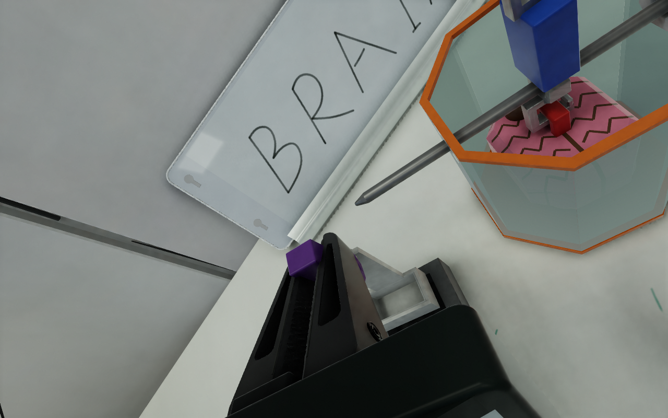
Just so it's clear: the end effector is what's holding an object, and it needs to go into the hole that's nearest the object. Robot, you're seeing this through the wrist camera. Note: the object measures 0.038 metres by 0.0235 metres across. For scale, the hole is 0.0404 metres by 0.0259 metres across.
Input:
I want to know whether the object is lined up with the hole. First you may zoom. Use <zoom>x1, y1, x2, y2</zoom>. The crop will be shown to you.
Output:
<zoom>220, 150, 470, 400</zoom>
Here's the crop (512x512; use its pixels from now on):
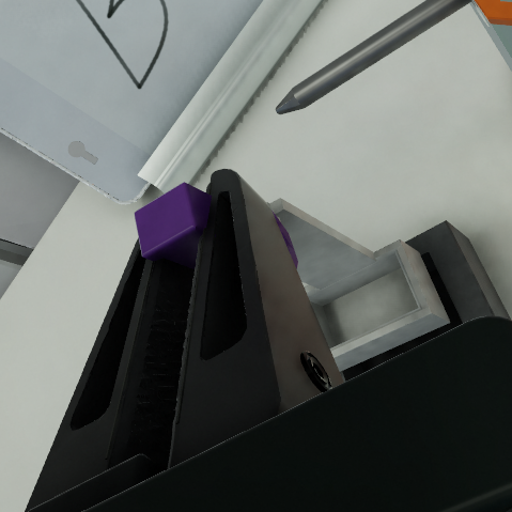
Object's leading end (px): (378, 311)

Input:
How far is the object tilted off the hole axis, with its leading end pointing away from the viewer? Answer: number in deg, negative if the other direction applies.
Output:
1

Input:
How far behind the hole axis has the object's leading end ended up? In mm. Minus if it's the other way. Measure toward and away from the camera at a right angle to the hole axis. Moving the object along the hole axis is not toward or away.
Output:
2

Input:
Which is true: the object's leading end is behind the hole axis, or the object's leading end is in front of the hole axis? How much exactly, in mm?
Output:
2 mm behind
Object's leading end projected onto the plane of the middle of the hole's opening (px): (382, 313)
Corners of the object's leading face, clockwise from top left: (315, 302), (419, 251), (451, 322), (338, 372)
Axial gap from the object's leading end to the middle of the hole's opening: 3 mm
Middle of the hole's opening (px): (387, 317)

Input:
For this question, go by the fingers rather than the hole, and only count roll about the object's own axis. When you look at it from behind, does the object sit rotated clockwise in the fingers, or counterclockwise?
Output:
clockwise

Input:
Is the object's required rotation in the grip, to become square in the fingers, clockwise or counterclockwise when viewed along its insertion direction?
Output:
Counterclockwise

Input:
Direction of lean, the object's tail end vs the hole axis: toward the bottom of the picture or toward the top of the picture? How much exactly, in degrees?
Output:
0 deg
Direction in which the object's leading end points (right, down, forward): [0.55, 0.37, 0.75]
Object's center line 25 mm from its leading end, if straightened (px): (342, 296)
